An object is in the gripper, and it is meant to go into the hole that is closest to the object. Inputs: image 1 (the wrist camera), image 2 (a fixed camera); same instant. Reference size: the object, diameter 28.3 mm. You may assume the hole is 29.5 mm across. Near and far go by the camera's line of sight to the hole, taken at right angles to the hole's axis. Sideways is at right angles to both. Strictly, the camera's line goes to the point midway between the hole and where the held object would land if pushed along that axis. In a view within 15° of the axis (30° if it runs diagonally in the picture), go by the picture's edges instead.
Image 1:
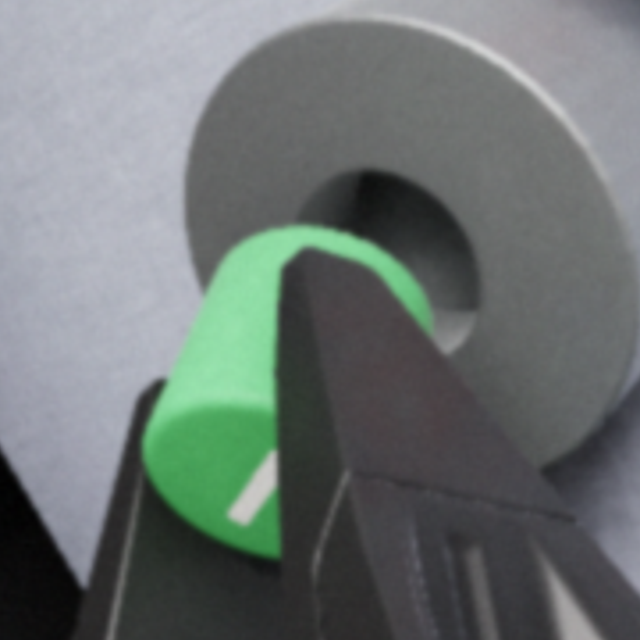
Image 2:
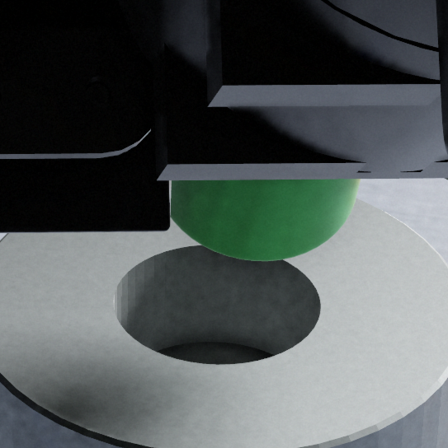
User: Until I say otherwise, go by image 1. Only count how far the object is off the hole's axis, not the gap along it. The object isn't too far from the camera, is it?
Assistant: No, it isn't.

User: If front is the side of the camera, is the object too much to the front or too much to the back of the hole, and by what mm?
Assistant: Too much to the front, 4.9 mm.

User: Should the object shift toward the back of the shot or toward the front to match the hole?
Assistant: Toward the back

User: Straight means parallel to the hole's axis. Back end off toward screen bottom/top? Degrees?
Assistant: Toward screen bottom, 22°

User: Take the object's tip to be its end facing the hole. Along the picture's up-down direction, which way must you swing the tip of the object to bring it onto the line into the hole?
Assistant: Downward

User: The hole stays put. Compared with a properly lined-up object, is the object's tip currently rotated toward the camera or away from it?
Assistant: The tip is rotated 2° away from the camera.

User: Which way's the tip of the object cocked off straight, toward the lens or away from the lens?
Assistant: Away

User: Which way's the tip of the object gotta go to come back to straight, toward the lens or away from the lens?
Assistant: Toward

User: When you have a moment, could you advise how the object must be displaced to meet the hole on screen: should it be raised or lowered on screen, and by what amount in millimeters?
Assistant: Lowered, 0.8 mm
